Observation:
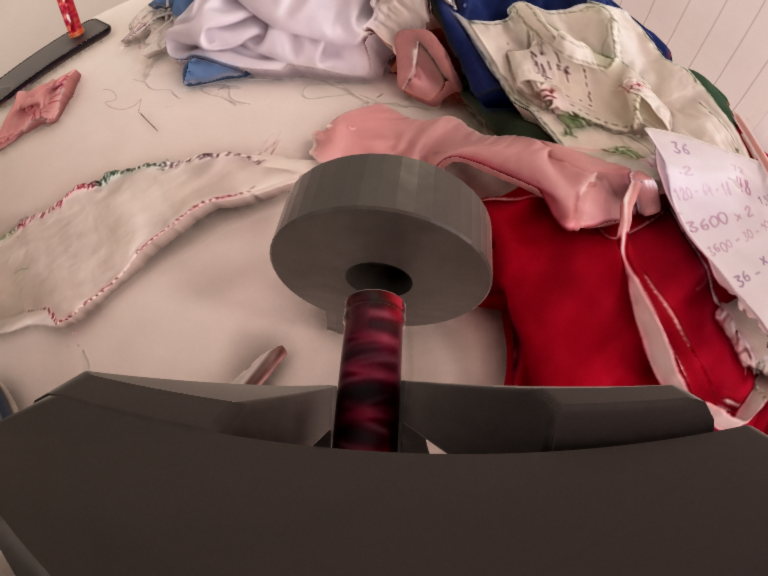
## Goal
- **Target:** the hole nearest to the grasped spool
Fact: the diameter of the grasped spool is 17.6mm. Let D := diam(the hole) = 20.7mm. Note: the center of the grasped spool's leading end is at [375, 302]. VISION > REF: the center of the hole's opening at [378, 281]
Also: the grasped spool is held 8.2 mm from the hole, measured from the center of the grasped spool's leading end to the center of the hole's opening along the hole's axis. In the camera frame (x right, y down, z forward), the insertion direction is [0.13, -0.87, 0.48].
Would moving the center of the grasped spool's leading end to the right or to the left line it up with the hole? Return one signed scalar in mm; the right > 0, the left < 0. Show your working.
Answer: Leading end at [375, 302], hole at [378, 281]
Gap along the axis ≈ 8.2 mm
Pushed straight in, it lands at [379, 278]
Its miss has a component of 0.2 px to the right
Scale that way ≈ 3.31 px/mm
Offset = 0.2 / 3.31 = 0.1 mm
Answer: -0.1
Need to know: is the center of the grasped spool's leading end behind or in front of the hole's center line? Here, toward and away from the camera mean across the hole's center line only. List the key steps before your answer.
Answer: Leading end at [375, 302], hole at [378, 281]
Gap along the axis ≈ 8.2 mm
Pushed straight in, it lands at [379, 278]
Its miss has a component of 2.6 px toward the viewer
Scale that way ≈ 1.63 px/mm
Offset = 2.6 / 1.63 = 1.6 mm
Answer: in front
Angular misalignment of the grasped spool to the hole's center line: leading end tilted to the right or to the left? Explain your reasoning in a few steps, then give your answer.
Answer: Leading end at [375, 302]
30 mm back along its center line: [368, 403]
If it were straight, that would be at [360, 403]
The difference has a component of 7.7 px to the right
At about 3.83 px/mm, that's 7.7 / 3.83 = 2.0 mm
Its tail end leans asin(2.0 / 30) = 4° that way, so its leading end points to the left
Answer: left
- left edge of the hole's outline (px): [345, 275]
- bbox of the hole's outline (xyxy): [345, 262, 412, 297]
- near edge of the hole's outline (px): [381, 263]
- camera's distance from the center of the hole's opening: 12.0 cm
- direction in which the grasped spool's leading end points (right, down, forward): [0.06, -0.86, 0.51]
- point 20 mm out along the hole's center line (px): [369, 342]
